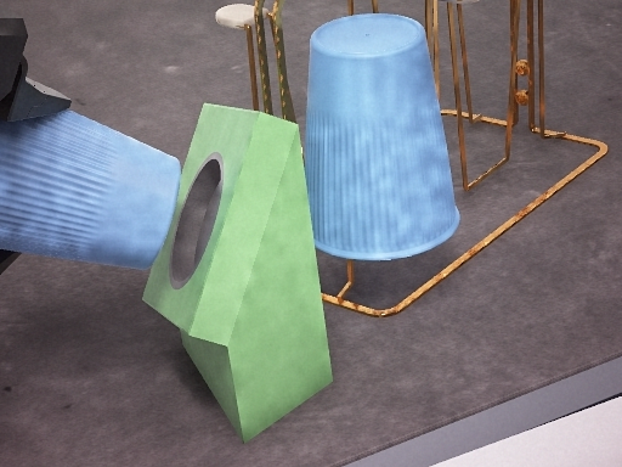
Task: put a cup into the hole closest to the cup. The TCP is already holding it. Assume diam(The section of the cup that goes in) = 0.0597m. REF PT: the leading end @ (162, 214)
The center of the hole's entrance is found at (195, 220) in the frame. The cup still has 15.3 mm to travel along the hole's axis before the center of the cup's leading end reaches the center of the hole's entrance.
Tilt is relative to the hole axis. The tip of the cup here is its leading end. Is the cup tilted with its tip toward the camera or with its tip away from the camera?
It's tilted 2° with its tip toward the camera.

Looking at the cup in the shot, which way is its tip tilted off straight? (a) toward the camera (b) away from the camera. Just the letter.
a

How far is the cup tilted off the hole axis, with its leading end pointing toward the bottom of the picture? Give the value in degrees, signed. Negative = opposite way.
-1

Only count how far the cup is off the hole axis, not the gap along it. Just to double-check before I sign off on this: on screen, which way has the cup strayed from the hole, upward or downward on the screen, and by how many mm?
Downward, 2.1 mm

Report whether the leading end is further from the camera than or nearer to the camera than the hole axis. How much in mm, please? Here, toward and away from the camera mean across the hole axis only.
Can't tell exactly from this view: somewhere between 5.0 mm further and 15.0 mm further. I'd look again from closer, or from another side.
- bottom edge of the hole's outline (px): (176, 282)
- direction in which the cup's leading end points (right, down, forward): [0.92, 0.27, 0.28]
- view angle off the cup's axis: 79°
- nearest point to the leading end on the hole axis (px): (166, 211)
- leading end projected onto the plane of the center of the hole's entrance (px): (191, 223)
